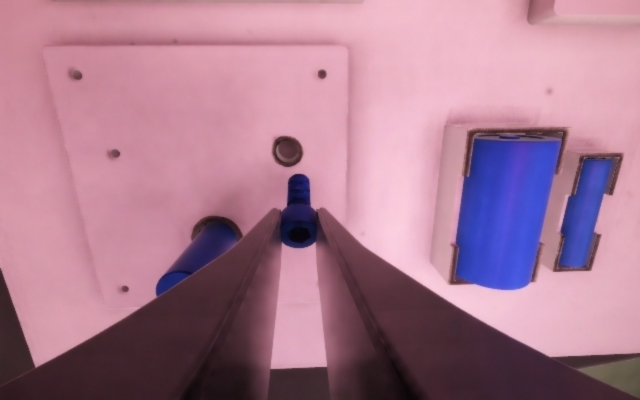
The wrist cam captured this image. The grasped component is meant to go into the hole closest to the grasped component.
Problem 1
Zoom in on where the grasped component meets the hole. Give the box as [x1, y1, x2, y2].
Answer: [230, 130, 380, 280]
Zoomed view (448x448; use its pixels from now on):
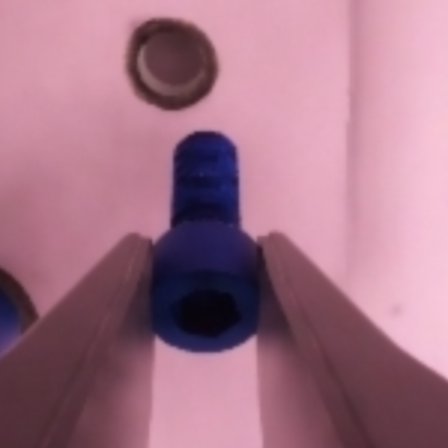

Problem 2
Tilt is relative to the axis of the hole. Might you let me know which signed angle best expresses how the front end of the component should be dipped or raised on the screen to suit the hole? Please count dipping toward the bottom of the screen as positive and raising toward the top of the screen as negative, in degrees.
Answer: +23°

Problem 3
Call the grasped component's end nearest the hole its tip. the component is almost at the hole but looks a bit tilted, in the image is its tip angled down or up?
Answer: its tip is angled up.

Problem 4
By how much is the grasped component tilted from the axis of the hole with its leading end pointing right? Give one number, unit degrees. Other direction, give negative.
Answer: -1

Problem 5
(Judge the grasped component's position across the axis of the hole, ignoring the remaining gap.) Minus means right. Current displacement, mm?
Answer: -4.8 mm

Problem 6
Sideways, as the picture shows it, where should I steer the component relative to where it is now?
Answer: Further left

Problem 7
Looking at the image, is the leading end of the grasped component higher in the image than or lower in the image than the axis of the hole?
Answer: Lower

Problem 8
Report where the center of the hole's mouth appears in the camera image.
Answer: (170, 64)

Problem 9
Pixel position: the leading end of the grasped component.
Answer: (205, 154)

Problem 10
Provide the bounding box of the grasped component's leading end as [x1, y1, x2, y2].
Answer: [173, 128, 237, 179]

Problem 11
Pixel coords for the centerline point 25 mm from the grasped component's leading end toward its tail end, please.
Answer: (205, 293)

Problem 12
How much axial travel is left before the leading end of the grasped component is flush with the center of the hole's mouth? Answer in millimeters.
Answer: Unclear when looking along the axis: about 0 to 13 mm. A side view would help.

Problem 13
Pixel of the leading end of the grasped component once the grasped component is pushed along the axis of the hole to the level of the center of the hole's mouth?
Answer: (207, 136)

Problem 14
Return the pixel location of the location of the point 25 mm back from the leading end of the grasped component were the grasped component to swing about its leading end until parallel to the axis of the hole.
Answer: (200, 211)
